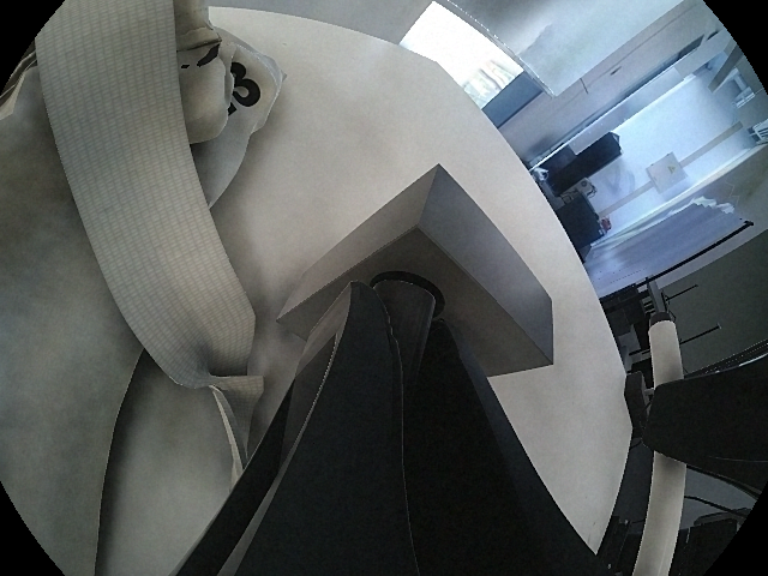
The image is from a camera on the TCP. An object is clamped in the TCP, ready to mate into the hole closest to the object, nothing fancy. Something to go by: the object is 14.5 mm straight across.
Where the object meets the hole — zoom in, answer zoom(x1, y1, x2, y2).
zoom(360, 210, 500, 350)
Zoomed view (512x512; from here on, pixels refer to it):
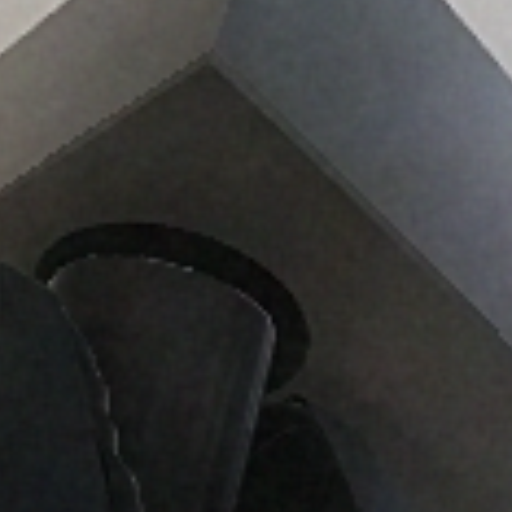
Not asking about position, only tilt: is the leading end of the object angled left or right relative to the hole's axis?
Left
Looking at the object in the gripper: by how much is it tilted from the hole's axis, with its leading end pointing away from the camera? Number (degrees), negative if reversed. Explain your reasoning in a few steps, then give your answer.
Leading end at [162, 313]
10 mm back along its center line: [121, 463]
If it were straight, that would be at [118, 448]
The difference has a component of 15.7 px away from the camera
At about 8.03 px/mm, that's 15.7 / 8.03 = 2.0 mm
Its rear end leans asin(2.0 / 10) = 12° that way, so its leading end points toward the camera
Answer: -12
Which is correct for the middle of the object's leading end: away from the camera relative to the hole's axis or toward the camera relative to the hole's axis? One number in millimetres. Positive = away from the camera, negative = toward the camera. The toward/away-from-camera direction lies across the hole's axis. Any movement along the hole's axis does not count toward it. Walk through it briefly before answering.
Leading end at [162, 313], hole at [168, 320]
Gap along the axis ≈ 3.1 mm
Pushed straight in, it lands at [174, 276]
Its miss has a component of 44.6 px toward the camera
Scale that way ≈ 9.08 px/mm
Offset = 44.6 / 9.08 = 4.9 mm
Answer: -4.9
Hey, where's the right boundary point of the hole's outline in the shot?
[303, 364]
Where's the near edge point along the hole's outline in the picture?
[197, 232]
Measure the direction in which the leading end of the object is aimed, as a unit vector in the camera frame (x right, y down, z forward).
[0.27, -0.87, 0.42]
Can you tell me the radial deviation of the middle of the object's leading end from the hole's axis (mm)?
4.9 mm
